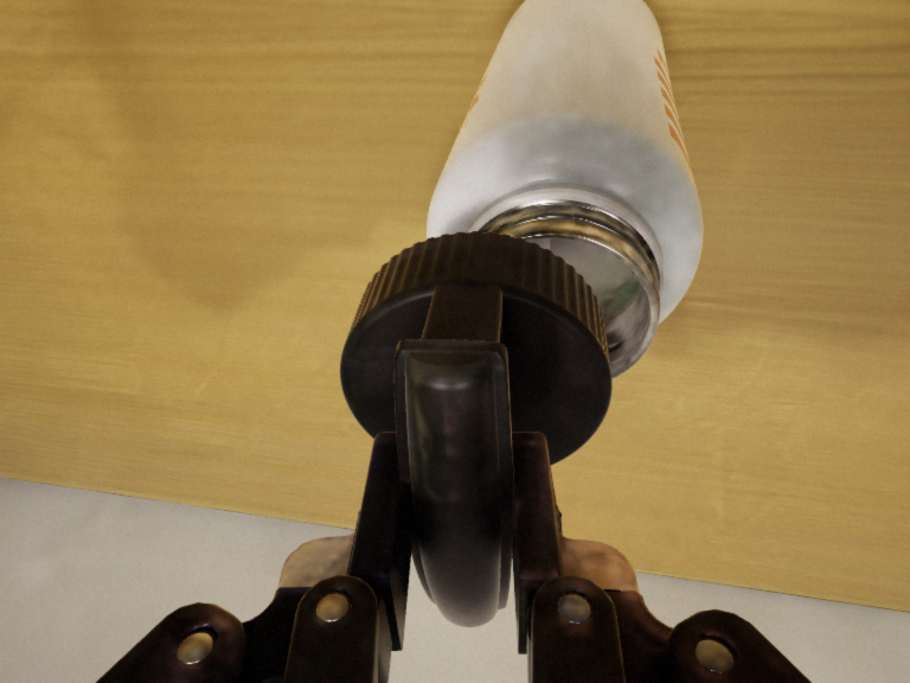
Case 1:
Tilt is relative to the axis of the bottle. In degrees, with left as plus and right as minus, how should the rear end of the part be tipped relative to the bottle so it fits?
+5.0°
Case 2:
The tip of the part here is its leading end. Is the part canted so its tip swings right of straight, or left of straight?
Left
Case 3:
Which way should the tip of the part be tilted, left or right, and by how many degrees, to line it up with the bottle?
Right, 5.0 degrees
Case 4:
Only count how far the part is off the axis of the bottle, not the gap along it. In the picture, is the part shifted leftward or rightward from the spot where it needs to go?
It's shifted leftward.
